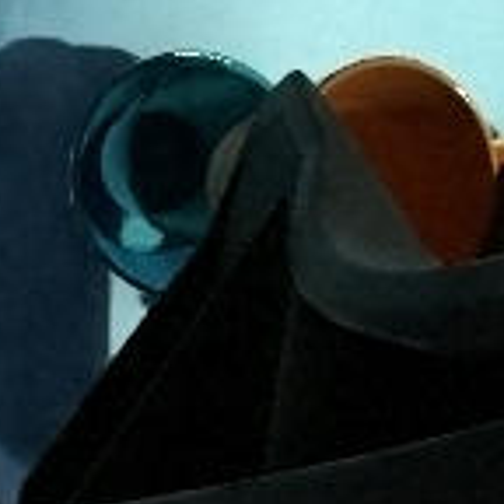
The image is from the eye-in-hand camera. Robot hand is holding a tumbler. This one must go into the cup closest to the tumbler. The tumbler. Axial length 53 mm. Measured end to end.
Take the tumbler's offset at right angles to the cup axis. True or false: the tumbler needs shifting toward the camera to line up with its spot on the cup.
True
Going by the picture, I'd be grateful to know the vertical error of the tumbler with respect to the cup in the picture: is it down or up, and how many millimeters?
Down, 7.2 mm
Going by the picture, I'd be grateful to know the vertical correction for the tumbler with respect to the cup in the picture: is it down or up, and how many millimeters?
Up, 7.2 mm
